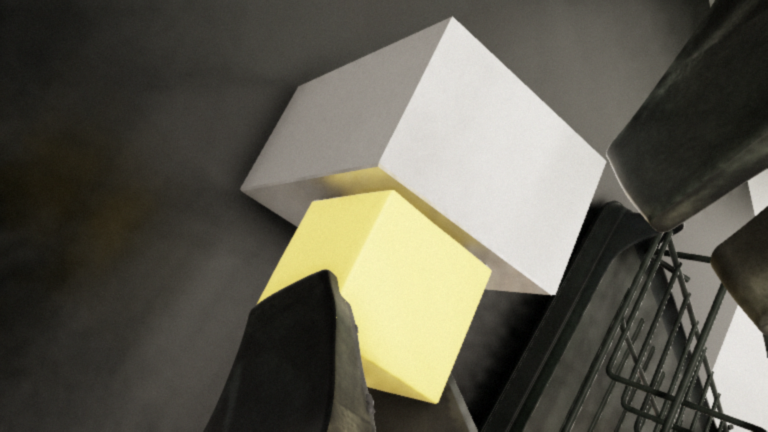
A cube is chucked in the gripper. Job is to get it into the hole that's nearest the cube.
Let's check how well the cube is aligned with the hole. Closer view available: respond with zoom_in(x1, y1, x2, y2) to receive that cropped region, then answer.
zoom_in(270, 22, 680, 432)
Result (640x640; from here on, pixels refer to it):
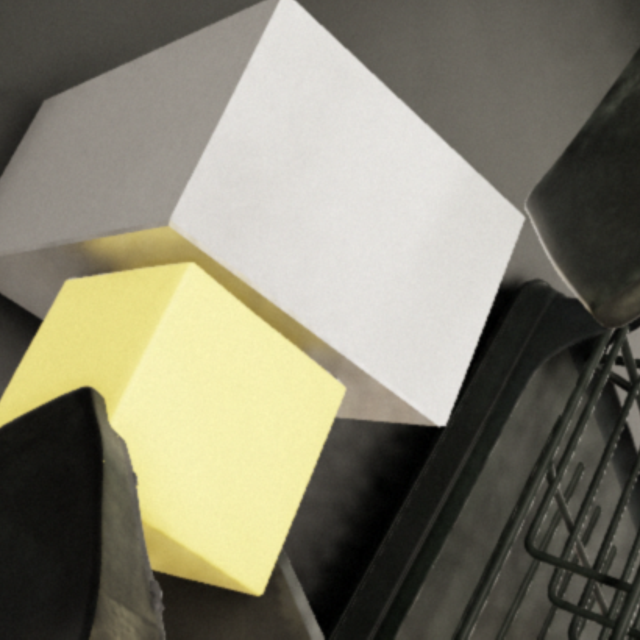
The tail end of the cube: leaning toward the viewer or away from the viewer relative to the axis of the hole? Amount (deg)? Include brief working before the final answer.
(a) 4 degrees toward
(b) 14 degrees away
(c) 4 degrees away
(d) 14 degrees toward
Leading end at [203, 330]
20 mm back along its center line: [149, 443]
If it were straight, that would be at [148, 445]
The difference has a component of 1.5 px toward the viewer
At about 1.15 px/mm, that's 1.5 / 1.15 = 1.3 mm
Its tail end leans asin(1.3 / 20) = 4° that way, so its leading end points away from the viewer
So: a
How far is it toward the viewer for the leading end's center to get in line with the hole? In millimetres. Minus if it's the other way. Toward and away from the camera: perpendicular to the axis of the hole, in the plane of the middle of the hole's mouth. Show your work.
Leading end at [203, 330], hole at [201, 329]
Gap along the axis ≈ 4.1 mm
Pushed straight in, it lands at [213, 307]
Its miss has a component of 24.6 px toward the viewer
Scale that way ≈ 1.82 px/mm
Offset = 24.6 / 1.82 = 13.5 mm
So: -13.5
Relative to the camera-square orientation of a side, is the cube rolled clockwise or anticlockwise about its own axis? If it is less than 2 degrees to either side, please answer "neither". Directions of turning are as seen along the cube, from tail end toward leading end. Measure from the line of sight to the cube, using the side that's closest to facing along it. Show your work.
Across its leading end, its midline runs from [123, 268] to [275, 386]
Square to the camera, that would run from [103, 282] to [303, 378]
So it's rolled about 33° clockwise
So: clockwise
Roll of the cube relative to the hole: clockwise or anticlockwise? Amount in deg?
3 degrees clockwise
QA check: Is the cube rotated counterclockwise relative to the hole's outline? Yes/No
No
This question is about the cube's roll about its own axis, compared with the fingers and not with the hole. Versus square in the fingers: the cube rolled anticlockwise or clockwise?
anticlockwise
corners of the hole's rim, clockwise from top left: [66, 277], [179, 264], [347, 385], [217, 378]
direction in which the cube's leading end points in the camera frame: [0.41, -0.84, 0.36]
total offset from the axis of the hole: 13.5 mm
